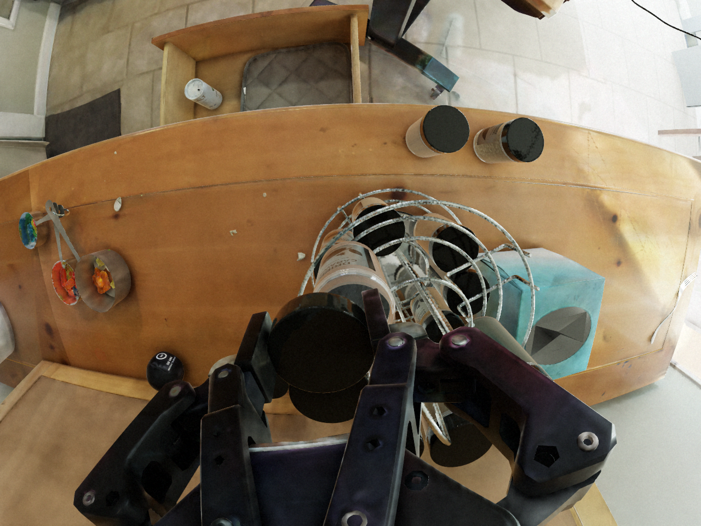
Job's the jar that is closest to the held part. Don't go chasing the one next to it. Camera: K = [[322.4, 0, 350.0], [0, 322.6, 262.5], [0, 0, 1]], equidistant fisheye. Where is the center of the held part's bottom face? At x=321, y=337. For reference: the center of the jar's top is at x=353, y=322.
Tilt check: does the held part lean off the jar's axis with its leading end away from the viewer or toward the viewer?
Toward

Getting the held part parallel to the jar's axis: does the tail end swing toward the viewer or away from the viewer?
Toward

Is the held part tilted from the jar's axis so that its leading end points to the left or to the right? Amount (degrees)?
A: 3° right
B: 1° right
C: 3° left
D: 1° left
C

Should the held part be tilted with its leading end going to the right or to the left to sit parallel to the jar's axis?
Right

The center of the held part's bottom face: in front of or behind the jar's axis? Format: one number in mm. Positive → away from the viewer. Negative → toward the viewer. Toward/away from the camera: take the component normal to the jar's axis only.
2.1

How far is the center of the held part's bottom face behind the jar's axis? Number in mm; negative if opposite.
2.1
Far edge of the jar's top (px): x=350, y=358
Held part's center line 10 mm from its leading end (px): x=321, y=350
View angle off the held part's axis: 34°
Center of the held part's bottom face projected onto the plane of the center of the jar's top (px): x=323, y=324
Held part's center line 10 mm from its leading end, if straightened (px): x=319, y=348
